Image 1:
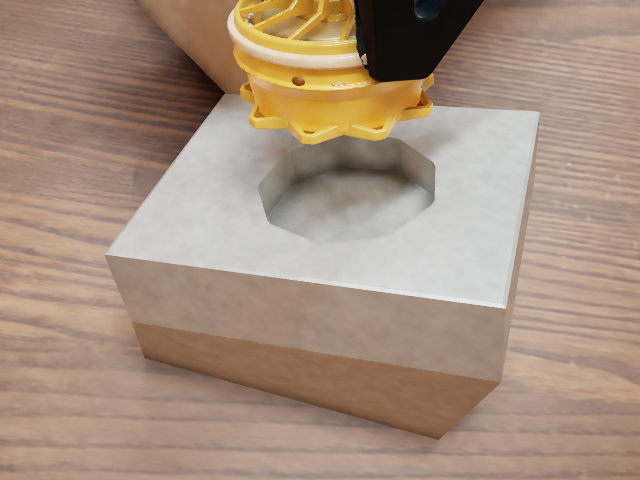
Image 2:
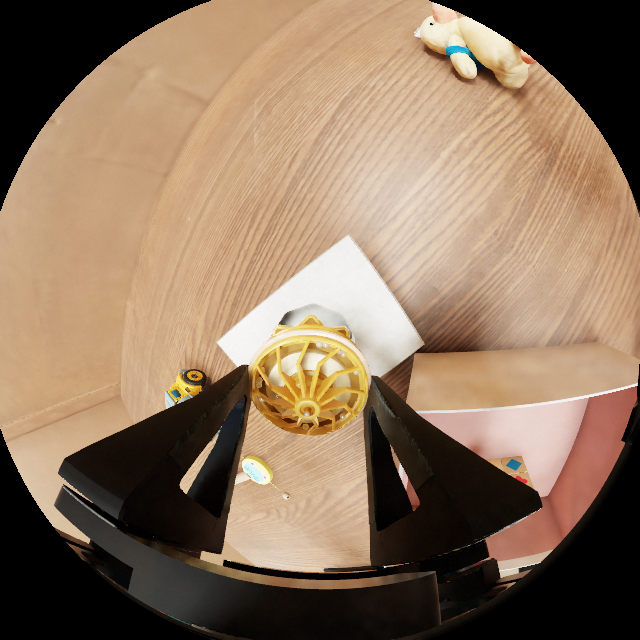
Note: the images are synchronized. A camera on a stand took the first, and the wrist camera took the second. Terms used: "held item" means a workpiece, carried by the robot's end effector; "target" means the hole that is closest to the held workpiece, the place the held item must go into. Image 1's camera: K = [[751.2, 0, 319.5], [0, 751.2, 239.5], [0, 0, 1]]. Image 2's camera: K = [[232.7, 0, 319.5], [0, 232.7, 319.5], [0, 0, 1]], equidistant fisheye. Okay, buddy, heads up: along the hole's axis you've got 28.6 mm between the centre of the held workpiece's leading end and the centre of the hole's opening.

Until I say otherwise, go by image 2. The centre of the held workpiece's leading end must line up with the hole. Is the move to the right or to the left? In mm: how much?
right, 0.4 mm

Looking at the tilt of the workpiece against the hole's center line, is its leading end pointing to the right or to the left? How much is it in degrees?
0 degrees

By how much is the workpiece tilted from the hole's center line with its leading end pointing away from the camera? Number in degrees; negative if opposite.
-4

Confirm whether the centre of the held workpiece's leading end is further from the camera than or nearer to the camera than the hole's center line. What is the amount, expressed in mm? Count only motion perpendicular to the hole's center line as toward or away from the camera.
further, 0.1 mm
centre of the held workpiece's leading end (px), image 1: (338, 96)
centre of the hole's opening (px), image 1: (347, 184)
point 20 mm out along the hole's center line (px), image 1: (340, 124)
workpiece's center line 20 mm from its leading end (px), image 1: (334, 22)
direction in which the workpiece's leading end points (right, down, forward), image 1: [0.06, 0.77, 0.63]
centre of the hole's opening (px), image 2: (312, 345)
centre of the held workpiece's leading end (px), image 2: (310, 364)
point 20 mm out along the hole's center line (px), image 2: (311, 357)
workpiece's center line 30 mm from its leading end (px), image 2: (306, 400)
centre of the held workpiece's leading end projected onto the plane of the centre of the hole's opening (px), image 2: (311, 345)
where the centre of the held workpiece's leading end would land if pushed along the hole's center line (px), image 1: (348, 184)
